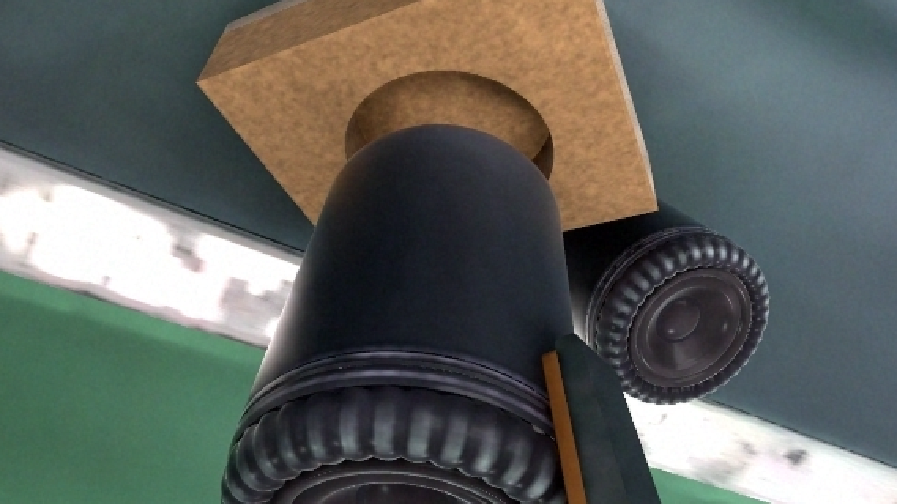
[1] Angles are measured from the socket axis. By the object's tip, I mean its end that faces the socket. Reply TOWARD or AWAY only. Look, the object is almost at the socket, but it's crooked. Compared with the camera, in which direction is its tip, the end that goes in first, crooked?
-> AWAY
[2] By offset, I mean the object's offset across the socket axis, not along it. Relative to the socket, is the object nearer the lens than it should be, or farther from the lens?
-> Nearer
